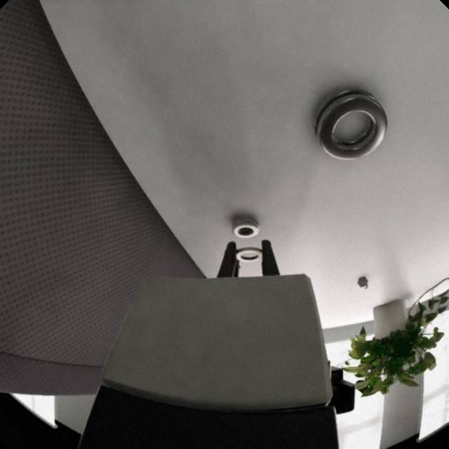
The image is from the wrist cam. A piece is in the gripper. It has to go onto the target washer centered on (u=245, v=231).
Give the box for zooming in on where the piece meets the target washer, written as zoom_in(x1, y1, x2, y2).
zoom_in(210, 170, 310, 270)
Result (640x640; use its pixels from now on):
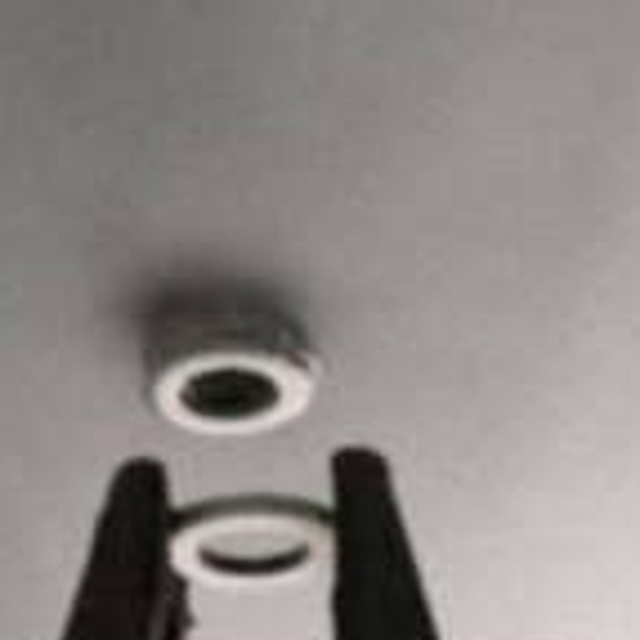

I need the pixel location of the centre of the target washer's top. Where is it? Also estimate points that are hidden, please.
[227, 394]

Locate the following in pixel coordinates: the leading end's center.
[252, 535]

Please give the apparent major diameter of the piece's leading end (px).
194 px

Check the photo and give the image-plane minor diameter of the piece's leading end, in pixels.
80 px

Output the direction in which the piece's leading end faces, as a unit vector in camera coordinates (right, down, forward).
[0.04, -0.85, 0.53]

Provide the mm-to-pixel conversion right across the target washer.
8.9

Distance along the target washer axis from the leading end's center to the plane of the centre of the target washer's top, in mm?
21 mm

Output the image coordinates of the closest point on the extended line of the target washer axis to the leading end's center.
[231, 565]

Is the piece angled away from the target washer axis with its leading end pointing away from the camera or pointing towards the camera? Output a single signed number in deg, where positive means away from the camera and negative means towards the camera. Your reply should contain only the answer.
1

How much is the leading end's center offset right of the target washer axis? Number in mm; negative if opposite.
2

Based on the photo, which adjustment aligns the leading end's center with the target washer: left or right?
Left

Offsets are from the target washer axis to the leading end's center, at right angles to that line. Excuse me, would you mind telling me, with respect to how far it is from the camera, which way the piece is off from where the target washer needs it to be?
Too near the camera
